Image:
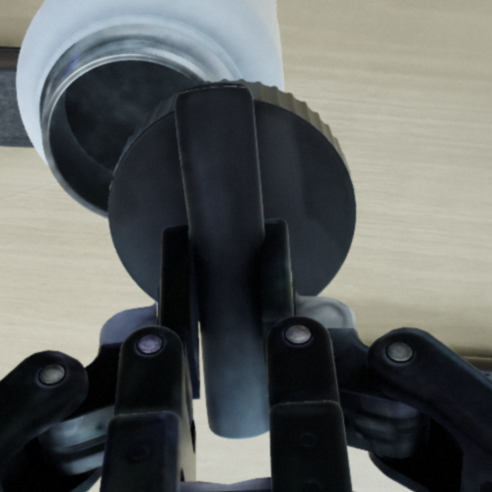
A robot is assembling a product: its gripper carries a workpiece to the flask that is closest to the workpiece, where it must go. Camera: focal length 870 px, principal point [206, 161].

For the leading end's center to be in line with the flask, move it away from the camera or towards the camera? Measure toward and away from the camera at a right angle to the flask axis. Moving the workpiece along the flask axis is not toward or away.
Towards

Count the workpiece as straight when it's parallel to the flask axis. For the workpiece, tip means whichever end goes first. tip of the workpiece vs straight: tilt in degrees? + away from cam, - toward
+8°

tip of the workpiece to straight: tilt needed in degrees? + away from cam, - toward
-8°
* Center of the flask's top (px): [137, 143]
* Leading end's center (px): [232, 190]
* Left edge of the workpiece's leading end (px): [117, 174]
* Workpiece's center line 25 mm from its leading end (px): [231, 225]
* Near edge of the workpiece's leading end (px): [250, 79]
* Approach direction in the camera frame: [0.04, -0.47, 0.88]
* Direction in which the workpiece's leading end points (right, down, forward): [0.04, -0.34, 0.94]
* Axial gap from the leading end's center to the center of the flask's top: 9.0 mm
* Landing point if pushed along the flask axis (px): [232, 175]
